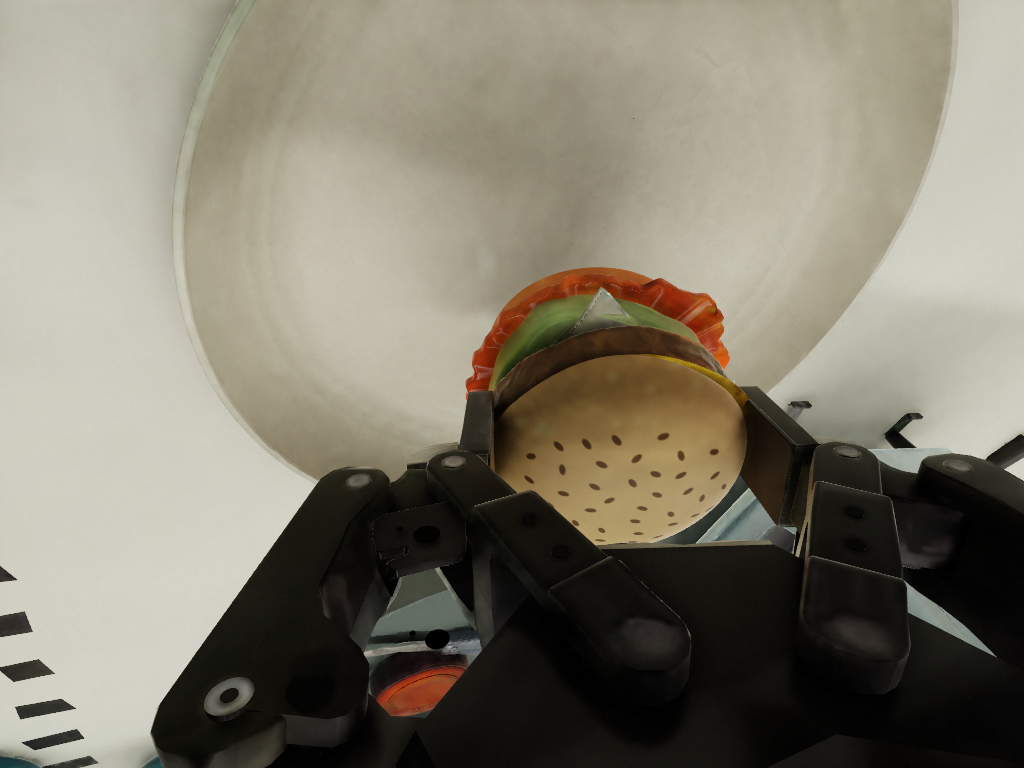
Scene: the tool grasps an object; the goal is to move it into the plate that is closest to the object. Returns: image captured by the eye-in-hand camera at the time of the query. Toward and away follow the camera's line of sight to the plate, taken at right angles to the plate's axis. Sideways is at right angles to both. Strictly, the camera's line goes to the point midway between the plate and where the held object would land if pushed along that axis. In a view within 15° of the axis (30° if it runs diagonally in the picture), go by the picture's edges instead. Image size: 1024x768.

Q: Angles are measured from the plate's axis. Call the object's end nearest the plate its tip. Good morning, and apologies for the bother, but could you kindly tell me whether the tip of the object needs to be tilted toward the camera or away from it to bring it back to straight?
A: Toward
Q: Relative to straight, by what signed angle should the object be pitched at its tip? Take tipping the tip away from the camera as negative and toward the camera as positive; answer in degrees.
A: +12°
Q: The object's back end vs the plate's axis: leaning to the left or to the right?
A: left
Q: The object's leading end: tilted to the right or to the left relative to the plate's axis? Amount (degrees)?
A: 13 deg right
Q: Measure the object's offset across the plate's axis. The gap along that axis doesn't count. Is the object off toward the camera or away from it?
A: away
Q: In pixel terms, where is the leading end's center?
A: [591, 354]
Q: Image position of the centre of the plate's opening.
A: [602, 295]
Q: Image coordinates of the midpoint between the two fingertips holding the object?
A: [606, 410]
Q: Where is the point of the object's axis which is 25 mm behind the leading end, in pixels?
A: [601, 406]
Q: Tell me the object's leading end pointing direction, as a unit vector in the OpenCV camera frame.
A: [-0.02, -0.67, 0.74]
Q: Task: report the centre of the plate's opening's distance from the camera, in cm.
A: 19.5 cm
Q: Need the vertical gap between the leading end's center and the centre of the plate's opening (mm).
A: 13
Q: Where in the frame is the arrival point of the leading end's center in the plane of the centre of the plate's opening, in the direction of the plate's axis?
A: [576, 330]
